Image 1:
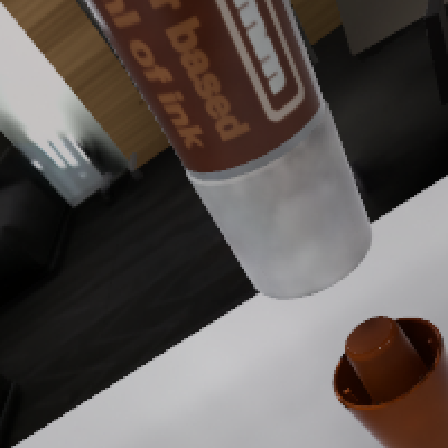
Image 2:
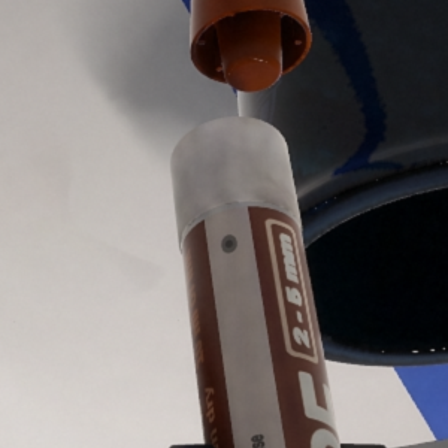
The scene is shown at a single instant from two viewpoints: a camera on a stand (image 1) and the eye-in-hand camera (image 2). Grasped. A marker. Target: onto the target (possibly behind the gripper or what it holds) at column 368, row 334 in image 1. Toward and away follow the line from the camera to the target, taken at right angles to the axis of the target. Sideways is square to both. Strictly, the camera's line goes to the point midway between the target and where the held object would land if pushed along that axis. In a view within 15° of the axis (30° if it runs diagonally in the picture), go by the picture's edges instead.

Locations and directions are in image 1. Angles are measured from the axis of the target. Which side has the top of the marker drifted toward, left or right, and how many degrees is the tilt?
Right, 6°
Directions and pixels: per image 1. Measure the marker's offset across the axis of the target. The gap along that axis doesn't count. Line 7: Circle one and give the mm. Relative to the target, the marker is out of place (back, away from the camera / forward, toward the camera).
Back, away from the camera, 6 mm
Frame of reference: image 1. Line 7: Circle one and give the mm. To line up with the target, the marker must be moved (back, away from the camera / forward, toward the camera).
Forward, toward the camera, 6 mm
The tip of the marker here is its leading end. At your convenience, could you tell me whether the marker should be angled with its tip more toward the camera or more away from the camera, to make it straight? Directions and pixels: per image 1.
Toward
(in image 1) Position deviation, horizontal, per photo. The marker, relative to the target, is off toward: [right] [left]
Left
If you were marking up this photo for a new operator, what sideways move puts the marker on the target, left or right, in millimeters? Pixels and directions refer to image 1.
Right, 1 mm
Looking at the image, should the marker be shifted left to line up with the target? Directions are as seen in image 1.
No
